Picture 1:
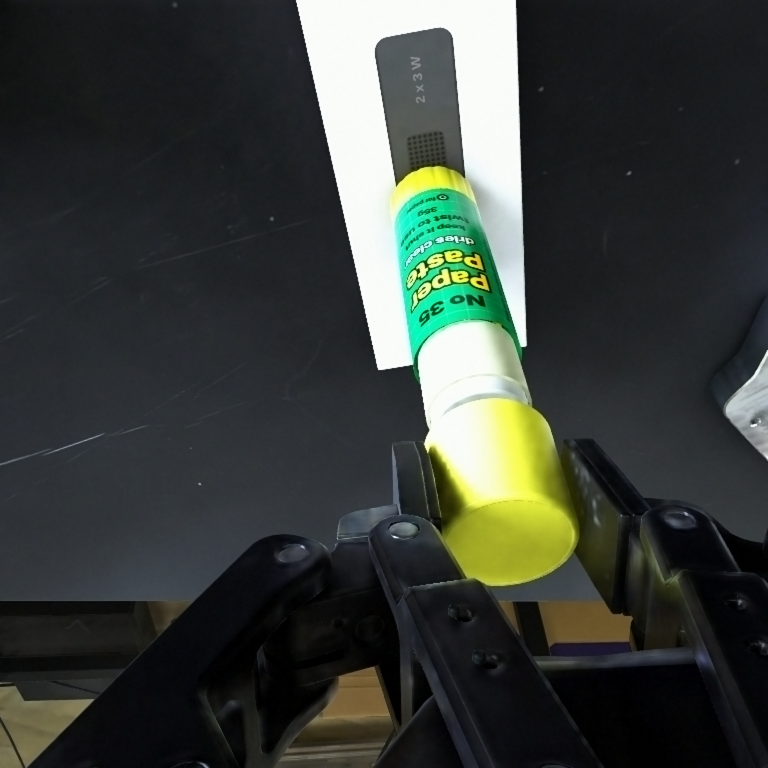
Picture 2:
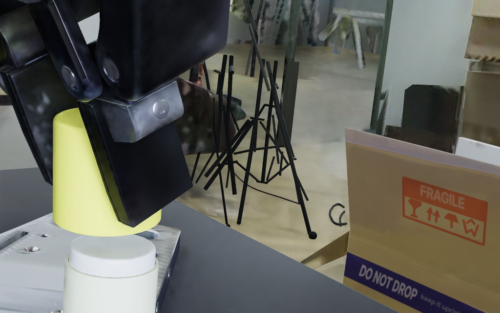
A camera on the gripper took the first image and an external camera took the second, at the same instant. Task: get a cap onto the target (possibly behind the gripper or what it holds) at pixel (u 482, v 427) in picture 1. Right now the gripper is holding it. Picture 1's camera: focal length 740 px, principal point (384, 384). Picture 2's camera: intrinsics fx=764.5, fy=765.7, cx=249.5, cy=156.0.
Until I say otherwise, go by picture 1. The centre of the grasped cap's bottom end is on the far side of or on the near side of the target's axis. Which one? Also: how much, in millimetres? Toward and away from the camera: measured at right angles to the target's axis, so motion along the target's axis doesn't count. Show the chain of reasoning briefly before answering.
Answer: Picture 1: leading end at (487, 446), target at (482, 427)
Picture 2: leading end at (107, 216), target at (113, 244)
Let g be the gap along the axis, d the offset away from picture 1's camera, and s the offset to the right in picture 1
s ≈ 0.2 mm
In picture 1 it looks 4.8 mm out along the axis: 0.74 g + 0.67 d = 4.8
In picture 2 it looks -2.1 mm across the axis (right is positive): 0.65 d - 0.76 s = -2.1
Solving: g = 9.2 mm, d = -3.0 mm
Answer: near side, 3.0 mm
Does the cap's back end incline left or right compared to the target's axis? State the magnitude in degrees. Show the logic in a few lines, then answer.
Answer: Leading end at (487, 446)
20 mm back along its center line: (501, 511)
If it were straight, that would be at (503, 515)
The difference has a component of 1.0 px left
At about 4.65 px/mm, that's 1.0 / 4.65 = 0.2 mm
Its back end leans asin(0.2 / 20) = 1° that way, so its leading end points right
Answer: left, 1 deg
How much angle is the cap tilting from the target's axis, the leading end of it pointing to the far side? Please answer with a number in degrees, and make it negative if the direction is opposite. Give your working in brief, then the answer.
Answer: If it were straight, the cap would be seen about 49° from end-on
It's seen about 45° from end-on
Its back end leans 49 - 45 = 4° to the near side, so its leading end points to the far side
Answer: 4
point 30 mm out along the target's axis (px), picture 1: (504, 525)
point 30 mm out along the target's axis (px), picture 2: (119, 144)
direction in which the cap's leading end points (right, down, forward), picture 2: [-0.07, 0.96, 0.28]
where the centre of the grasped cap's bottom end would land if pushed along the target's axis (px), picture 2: (105, 247)
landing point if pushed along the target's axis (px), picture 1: (481, 418)
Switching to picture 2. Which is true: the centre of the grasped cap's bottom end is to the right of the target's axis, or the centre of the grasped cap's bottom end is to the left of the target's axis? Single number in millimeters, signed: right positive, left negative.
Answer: -2.1
